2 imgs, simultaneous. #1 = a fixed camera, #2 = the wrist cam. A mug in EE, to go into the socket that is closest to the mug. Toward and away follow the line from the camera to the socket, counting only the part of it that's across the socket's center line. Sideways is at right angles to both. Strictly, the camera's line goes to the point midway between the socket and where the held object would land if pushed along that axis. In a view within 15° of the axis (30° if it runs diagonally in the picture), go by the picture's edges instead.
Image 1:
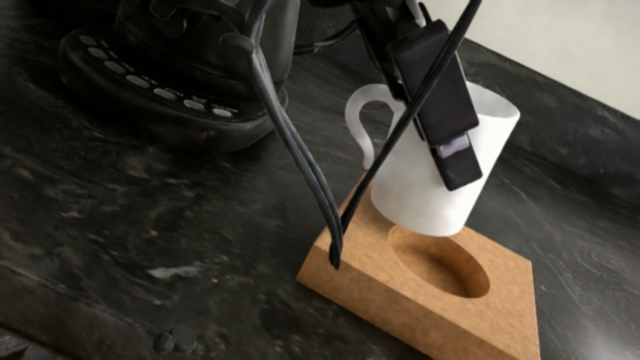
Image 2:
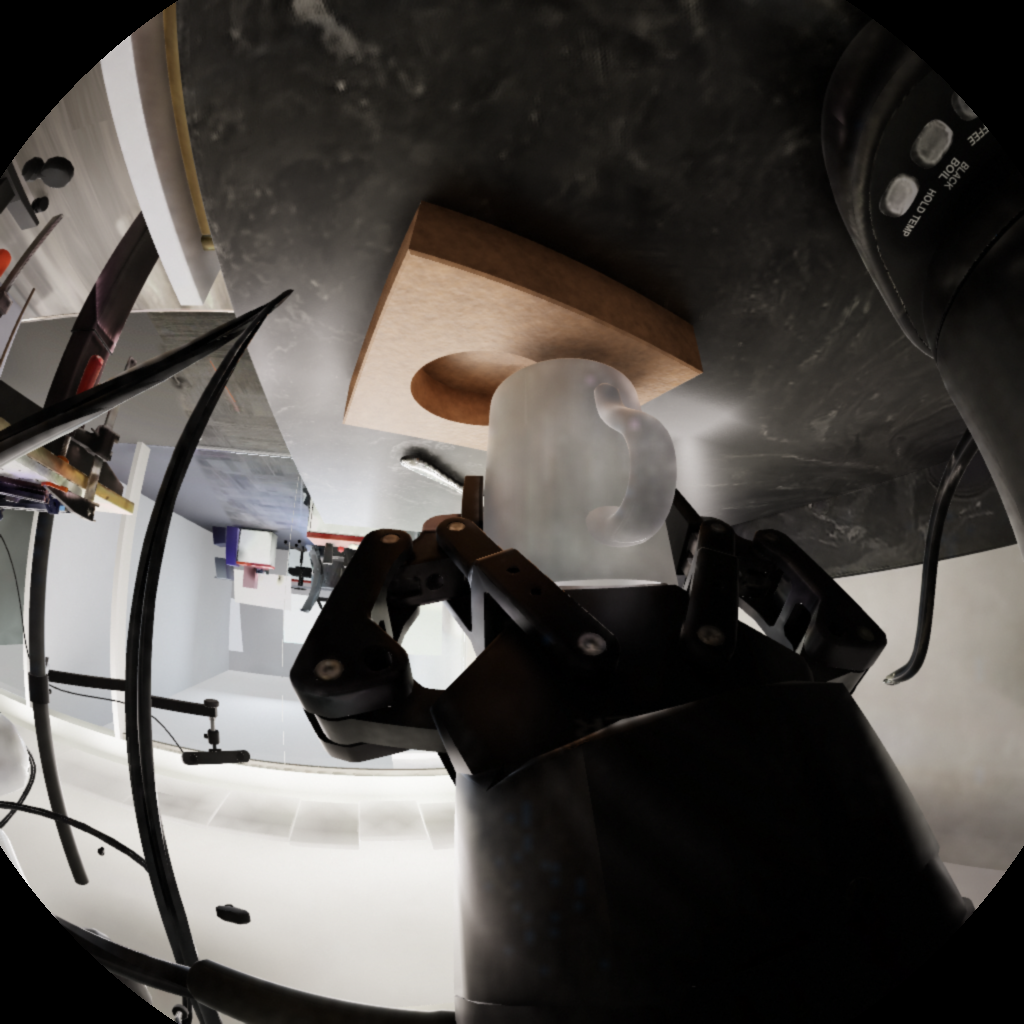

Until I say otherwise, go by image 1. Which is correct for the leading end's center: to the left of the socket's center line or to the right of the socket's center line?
left
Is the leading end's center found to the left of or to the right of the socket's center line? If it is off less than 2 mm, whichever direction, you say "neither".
left
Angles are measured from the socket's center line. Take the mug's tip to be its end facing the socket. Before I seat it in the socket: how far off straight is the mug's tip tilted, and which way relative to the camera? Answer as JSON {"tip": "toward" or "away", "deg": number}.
{"tip": "away", "deg": 3.6}
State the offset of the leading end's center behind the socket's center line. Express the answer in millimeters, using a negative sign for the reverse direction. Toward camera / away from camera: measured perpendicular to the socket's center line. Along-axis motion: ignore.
22.9
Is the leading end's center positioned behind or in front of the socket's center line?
behind
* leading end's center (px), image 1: [415, 210]
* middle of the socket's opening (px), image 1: [439, 258]
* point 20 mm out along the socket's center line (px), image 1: [454, 233]
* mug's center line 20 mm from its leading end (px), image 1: [425, 184]
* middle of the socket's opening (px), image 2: [486, 394]
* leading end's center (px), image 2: [564, 404]
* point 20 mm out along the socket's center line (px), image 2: [484, 432]
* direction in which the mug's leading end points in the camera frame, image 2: [-0.01, -0.93, 0.37]
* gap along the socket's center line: 10.5 mm
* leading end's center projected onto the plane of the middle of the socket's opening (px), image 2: [563, 384]
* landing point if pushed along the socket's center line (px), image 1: [408, 222]
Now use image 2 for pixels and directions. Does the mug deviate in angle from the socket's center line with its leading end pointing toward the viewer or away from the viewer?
away
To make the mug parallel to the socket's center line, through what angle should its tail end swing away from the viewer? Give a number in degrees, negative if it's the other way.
8.3
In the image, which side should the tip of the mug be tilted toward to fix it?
Right
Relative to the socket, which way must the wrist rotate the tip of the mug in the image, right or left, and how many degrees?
Right, 1.6 degrees
